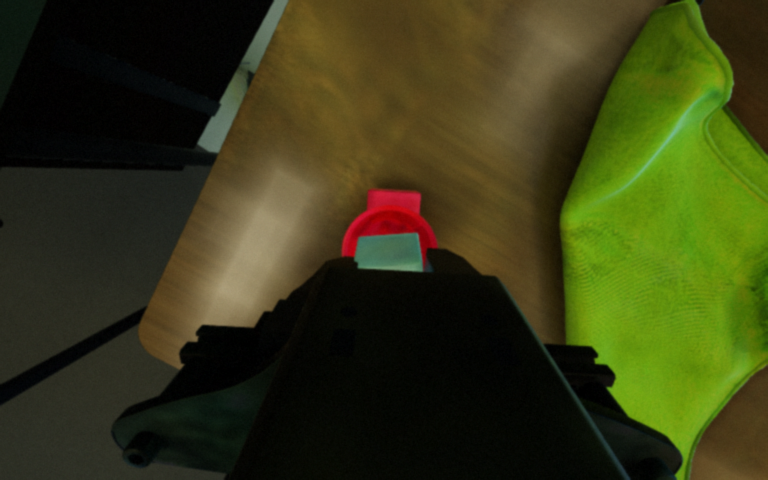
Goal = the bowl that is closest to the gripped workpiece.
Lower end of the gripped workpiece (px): (390, 260)
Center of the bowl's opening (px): (389, 253)
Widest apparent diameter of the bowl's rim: 87 px
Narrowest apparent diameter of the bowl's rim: 84 px
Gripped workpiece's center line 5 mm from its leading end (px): (390, 266)
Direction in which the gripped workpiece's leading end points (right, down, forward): [0.02, -0.46, 0.89]
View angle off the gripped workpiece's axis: 31°
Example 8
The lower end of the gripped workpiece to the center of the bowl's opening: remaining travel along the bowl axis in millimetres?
Unclear when looking along the axis: probably 19 to 37 mm. A side view would settle it.
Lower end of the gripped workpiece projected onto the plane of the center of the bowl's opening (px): (389, 244)
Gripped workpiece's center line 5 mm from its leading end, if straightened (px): (390, 263)
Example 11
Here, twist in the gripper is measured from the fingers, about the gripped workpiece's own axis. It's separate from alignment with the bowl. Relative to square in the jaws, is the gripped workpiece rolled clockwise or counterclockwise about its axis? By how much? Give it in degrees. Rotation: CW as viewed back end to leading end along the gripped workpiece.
8° counterclockwise
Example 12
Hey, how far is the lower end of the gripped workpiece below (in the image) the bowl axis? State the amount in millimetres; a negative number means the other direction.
-4
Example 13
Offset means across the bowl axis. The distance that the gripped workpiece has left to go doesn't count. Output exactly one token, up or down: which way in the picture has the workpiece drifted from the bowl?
up
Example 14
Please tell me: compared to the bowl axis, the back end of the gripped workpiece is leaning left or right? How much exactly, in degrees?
0°
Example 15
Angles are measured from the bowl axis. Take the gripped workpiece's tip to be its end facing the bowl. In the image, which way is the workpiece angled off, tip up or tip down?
Tip up
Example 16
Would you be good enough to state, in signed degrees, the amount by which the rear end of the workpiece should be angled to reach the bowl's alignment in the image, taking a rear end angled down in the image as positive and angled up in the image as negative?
-17°
